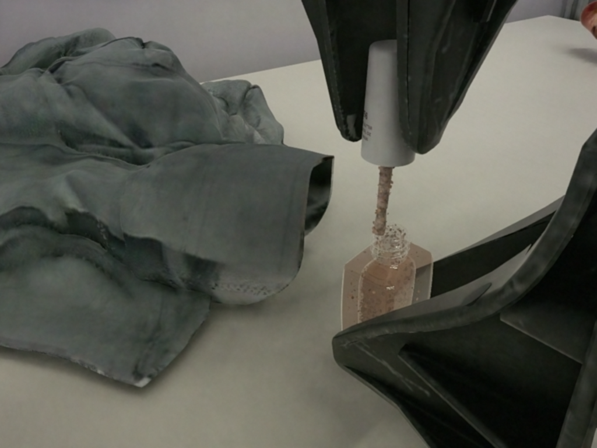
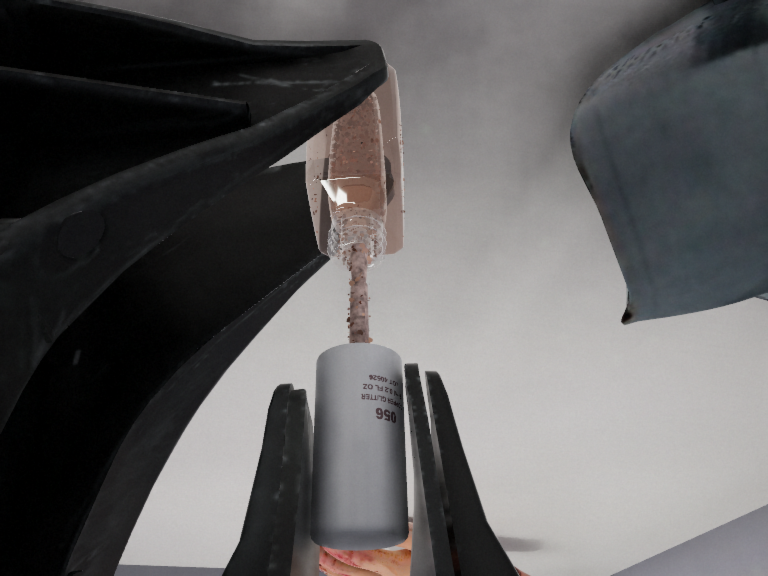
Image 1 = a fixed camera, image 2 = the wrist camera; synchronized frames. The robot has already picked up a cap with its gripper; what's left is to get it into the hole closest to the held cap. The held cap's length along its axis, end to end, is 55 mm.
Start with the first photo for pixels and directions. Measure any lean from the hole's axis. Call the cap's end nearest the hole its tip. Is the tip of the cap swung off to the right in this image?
No.
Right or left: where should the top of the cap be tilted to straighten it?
left
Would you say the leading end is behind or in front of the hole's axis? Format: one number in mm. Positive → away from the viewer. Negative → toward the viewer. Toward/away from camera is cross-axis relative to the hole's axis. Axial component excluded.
-4
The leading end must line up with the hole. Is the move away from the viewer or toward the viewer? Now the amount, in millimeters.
Away, 4 mm
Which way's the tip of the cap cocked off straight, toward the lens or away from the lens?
Toward
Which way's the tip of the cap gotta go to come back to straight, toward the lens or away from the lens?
Away
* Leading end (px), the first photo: (378, 234)
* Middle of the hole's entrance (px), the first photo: (391, 231)
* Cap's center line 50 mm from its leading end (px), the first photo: (396, 63)
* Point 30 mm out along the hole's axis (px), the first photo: (397, 138)
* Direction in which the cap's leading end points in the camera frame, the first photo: [-0.02, 0.86, 0.51]
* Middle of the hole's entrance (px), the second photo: (356, 258)
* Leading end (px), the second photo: (359, 244)
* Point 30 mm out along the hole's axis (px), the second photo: (357, 392)
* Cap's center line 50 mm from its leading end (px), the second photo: (360, 510)
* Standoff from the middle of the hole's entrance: 1 mm
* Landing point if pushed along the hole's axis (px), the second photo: (359, 240)
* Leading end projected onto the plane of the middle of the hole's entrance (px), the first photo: (378, 237)
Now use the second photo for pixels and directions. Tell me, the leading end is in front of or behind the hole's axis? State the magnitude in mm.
In front, 5 mm
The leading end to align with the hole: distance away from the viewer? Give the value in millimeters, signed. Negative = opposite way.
5
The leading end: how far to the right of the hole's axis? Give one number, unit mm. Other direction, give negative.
1
